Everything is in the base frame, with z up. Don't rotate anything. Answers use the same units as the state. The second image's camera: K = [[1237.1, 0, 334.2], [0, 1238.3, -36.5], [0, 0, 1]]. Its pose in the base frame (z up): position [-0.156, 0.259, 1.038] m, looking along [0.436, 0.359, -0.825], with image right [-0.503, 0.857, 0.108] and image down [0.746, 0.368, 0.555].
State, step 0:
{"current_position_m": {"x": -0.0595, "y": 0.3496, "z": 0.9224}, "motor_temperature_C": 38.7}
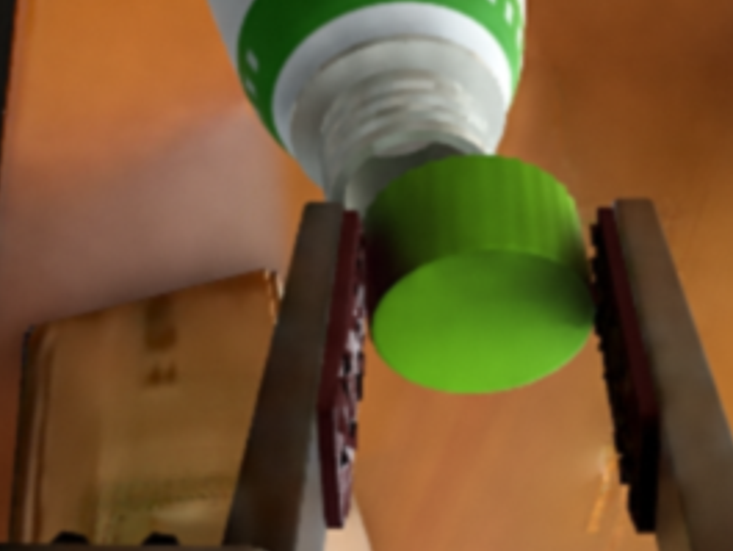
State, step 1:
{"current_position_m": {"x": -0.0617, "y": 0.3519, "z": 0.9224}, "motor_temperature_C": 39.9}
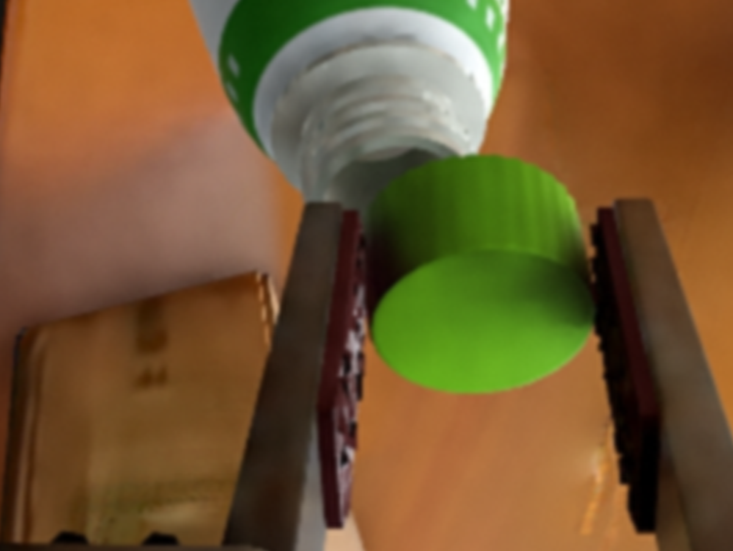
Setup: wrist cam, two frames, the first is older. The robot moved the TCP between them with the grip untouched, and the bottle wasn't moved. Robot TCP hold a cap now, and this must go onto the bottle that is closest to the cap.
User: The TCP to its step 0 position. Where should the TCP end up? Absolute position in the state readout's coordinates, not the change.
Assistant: {"x": -0.0595, "y": 0.3496, "z": 0.9224}
